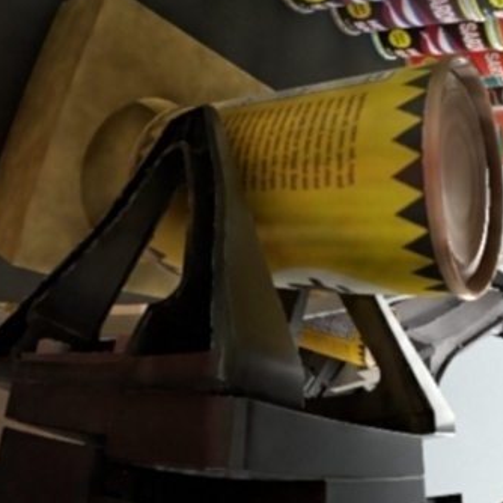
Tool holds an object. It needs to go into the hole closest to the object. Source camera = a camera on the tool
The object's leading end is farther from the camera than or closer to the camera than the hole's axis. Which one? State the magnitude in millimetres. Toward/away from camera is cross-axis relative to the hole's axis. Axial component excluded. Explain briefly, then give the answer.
Leading end at [193, 191], hole at [153, 181]
Gap along the axis ≈ 15.8 mm
Pushed straight in, it lands at [163, 185]
Its miss has a component of 11.0 px farther from the camera
Scale that way ≈ 2.4 px/mm
Offset = 11.0 / 2.4 = 4.6 mm
Answer: farther, 4.6 mm
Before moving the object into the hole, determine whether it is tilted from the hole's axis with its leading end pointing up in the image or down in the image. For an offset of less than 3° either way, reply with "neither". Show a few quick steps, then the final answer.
Leading end at [193, 191]
50 mm back along its center line: [332, 187]
If it were straight, that would be at [327, 213]
The difference has a component of 27.0 px up in the image
At about 4.0 px/mm, that's 27.0 / 4.0 = 6.8 mm
Its back end leans asin(6.8 / 50) = 8° that way, so its leading end points down in the image
Answer: down
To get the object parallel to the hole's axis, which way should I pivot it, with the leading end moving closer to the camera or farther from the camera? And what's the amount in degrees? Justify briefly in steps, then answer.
If it were straight, the object would be seen about 41° from end-on
It's seen about 43° from end-on
Its back end leans 43 - 41 = 2° farther from the camera, so its leading end points closer to the camera
Answer: farther, 2°
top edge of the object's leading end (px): [201, 109]
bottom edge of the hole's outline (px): [138, 261]
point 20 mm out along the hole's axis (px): [192, 188]
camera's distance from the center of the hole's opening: 16.9 cm
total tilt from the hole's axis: 8°
